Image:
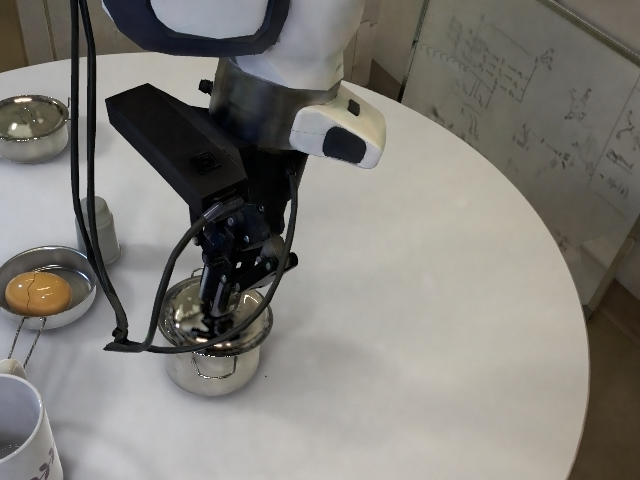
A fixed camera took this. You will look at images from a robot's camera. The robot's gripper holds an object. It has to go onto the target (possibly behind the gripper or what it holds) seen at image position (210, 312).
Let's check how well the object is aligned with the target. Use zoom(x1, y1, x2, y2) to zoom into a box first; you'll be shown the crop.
zoom(120, 200, 340, 420)
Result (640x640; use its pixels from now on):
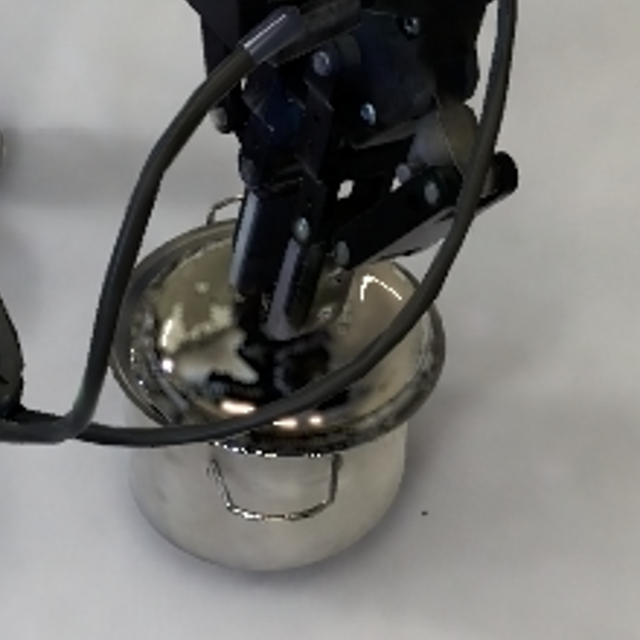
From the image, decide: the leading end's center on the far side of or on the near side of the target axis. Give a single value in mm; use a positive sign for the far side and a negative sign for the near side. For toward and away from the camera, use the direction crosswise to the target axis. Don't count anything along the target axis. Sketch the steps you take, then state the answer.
Leading end at (288, 338), target at (264, 326)
Gap along the axis ≈ 4.7 mm
Pushed straight on, it lands at (289, 348)
Its miss has a component of 22.8 px to the near side
Scale that way ≈ 2.45 px/mm
Offset = 22.8 / 2.45 = 9.3 mm
So: -9.3
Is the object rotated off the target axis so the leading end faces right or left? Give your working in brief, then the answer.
Leading end at (288, 338)
10 mm back along its center line: (290, 315)
If it were straight, that would be at (288, 315)
The difference has a component of 1.6 px right
At about 3.36 px/mm, that's 1.6 / 3.36 = 0.5 mm
Its top leans asin(0.5 / 10) = 3° that way, so its leading end points left
So: Left
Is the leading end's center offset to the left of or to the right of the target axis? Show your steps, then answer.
Leading end at (288, 338), target at (264, 326)
Gap along the axis ≈ 4.7 mm
Pushed straight on, it lands at (289, 348)
Its miss has a component of 24.7 px right
Scale that way ≈ 3.3 px/mm
Offset = 24.7 / 3.3 = 7.5 mm
So: Right
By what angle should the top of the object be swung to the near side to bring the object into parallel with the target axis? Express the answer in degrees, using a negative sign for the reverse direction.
2
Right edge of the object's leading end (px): (445, 338)
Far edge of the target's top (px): (262, 214)
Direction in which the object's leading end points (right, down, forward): [-0.13, 0.76, 0.64]
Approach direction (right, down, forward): [-0.08, 0.74, 0.67]
